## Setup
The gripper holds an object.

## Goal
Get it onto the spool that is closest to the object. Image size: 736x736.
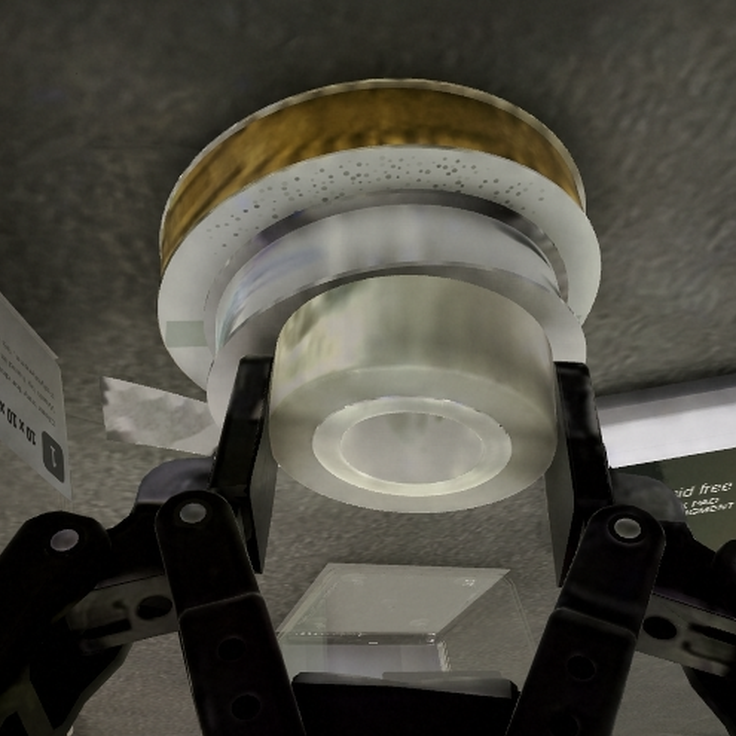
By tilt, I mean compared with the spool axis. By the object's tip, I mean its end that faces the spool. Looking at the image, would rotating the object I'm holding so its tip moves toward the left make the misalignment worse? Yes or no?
No

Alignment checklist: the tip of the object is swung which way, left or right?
right

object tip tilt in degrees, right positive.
8.8

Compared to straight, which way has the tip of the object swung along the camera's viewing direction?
Away from the camera

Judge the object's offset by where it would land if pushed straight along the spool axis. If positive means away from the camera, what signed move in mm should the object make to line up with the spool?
+22 mm

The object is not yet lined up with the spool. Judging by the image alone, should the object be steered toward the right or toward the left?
Toward the left

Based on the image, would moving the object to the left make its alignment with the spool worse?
No
